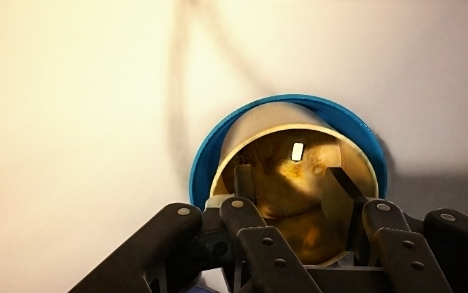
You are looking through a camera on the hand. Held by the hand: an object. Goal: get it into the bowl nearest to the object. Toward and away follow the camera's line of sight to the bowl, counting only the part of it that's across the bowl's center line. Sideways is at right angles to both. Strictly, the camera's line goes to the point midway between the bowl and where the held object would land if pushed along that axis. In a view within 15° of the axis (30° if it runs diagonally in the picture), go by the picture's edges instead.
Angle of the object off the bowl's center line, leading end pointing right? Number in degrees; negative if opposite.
1
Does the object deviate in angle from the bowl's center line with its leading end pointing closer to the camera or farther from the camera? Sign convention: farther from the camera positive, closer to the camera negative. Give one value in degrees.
-1
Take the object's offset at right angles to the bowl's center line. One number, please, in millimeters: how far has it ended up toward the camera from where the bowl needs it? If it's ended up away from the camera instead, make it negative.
+24.5 mm
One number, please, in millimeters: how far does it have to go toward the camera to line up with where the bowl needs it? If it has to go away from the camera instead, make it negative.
-24.5 mm
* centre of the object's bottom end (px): [277, 158]
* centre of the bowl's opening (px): [286, 192]
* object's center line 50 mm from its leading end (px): [290, 201]
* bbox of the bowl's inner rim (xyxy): [192, 98, 383, 270]
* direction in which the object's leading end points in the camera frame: [0.04, -0.39, 0.92]
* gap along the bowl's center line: 3.8 mm
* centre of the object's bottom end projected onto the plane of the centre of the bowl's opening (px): [276, 156]
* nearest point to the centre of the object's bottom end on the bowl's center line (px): [287, 195]
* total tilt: 2°
